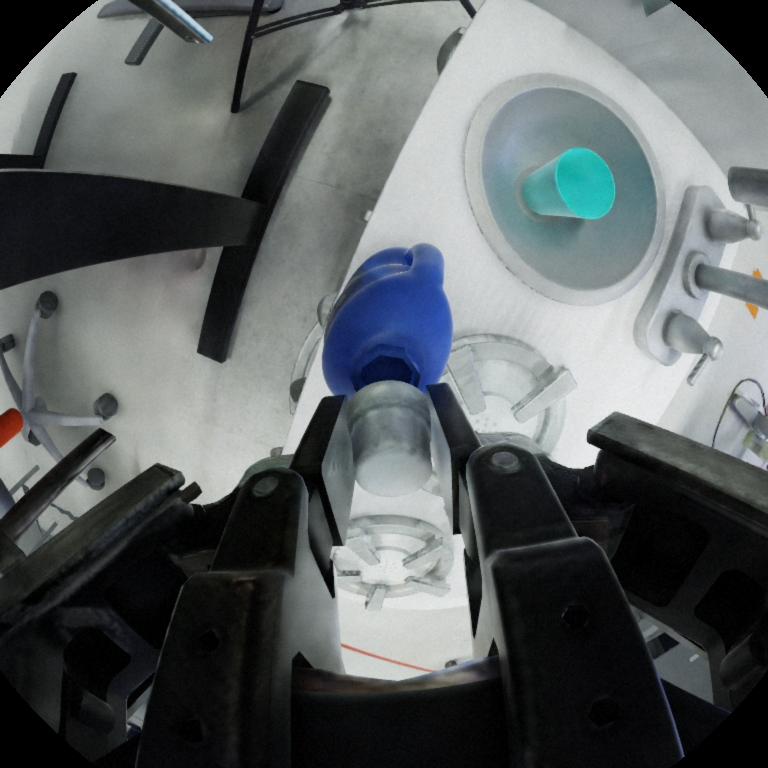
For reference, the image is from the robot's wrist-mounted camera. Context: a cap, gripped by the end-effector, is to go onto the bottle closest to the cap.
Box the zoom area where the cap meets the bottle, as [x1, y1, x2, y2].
[300, 330, 480, 510]
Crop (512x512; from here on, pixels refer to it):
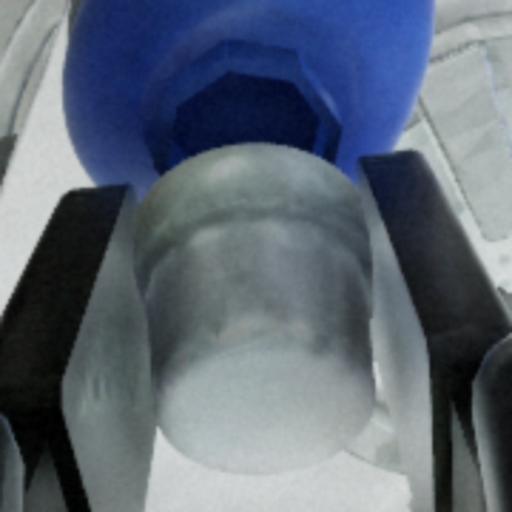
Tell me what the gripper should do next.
Swing the cap's rear end 10° towards the camera, pivoting on its leading end. Move the cap 8.8 mm towards the camera. Then slide it straight on.
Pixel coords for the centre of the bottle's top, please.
(247, 148)
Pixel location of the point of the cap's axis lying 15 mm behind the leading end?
(260, 343)
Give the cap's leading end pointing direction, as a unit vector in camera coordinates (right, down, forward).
[-0.04, -0.56, 0.82]
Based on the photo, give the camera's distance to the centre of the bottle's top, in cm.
9.5 cm
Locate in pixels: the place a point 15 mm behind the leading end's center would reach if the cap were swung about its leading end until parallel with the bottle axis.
(254, 320)
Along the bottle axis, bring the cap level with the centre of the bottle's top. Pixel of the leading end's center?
(251, 225)
